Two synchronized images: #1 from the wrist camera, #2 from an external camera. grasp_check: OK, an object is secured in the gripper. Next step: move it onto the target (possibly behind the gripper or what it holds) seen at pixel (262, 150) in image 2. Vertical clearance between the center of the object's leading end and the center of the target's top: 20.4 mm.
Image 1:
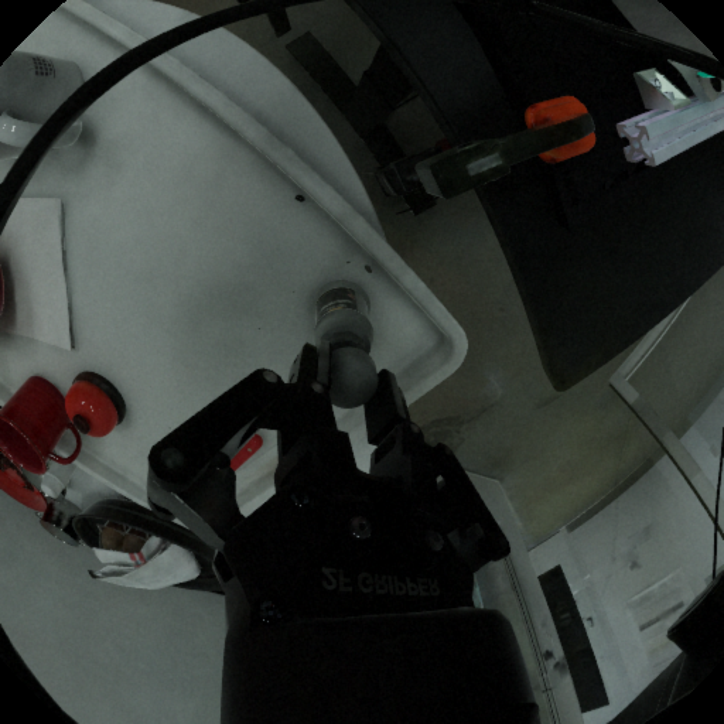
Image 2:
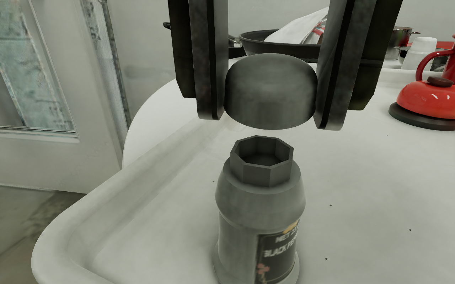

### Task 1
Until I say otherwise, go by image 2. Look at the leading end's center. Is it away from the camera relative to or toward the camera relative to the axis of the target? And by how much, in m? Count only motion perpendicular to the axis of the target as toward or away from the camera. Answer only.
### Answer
toward, 0.001 m

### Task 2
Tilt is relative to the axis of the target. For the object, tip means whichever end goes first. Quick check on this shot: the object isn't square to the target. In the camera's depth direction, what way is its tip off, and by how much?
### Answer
Away from the camera, 12°

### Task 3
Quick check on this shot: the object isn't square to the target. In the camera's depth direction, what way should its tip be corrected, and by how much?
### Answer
Toward the camera, 12°
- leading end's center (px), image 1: [347, 375]
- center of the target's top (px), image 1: [345, 356]
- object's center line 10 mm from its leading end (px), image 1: [350, 384]
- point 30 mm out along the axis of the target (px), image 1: [348, 389]
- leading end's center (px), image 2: [268, 101]
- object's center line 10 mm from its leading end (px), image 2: [270, 74]
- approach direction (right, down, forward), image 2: [0.01, 0.87, 0.49]
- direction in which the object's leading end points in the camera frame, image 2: [0.03, 0.75, 0.66]
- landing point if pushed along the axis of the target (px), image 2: [264, 152]
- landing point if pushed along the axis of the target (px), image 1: [345, 353]
